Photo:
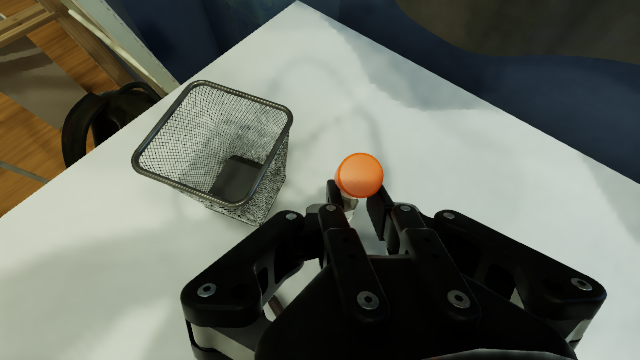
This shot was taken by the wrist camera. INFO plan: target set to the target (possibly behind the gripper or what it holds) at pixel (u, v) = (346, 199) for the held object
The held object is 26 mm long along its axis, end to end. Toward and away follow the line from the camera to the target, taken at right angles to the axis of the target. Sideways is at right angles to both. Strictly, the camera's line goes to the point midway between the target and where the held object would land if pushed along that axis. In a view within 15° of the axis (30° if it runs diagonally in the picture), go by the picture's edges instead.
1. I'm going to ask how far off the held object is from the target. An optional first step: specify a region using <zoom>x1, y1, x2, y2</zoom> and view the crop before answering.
<zoom>310, 140, 410, 240</zoom>
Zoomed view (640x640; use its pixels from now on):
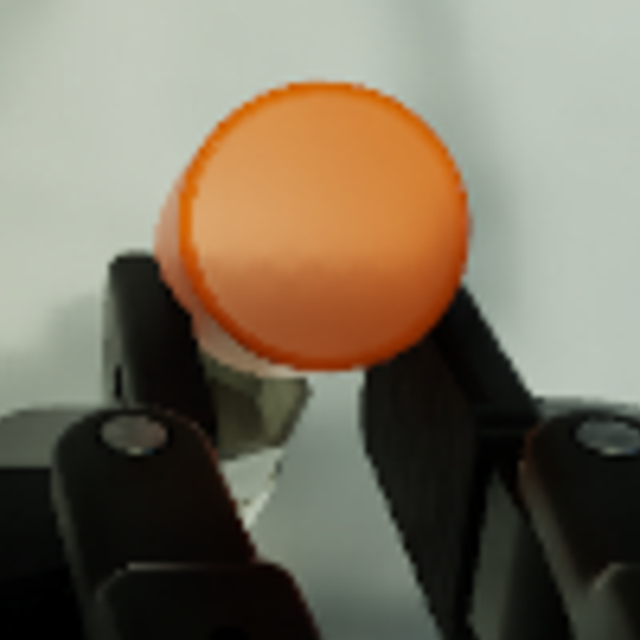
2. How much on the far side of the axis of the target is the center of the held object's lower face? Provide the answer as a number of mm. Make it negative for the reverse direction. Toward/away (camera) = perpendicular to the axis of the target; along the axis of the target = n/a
0
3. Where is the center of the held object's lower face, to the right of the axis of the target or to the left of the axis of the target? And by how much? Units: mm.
0 mm
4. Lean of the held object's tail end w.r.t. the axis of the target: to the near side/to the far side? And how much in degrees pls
near side, 18 deg
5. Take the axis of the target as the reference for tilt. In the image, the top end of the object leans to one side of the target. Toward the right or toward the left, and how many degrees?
Toward the right, 7°
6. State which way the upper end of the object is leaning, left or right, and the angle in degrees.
Right, 7 degrees
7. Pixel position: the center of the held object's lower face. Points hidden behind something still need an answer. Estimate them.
x=278, y=251
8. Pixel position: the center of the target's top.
x=230, y=383
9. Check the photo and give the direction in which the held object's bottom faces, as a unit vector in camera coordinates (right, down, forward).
[-0.03, 0.08, 1.00]
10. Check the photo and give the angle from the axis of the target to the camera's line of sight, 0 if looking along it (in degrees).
21 deg
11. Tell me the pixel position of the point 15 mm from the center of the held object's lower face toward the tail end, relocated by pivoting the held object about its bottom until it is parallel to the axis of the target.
x=301, y=182
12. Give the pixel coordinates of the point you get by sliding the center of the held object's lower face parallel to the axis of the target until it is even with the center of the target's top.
x=231, y=385
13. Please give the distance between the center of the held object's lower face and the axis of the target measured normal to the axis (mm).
0 mm
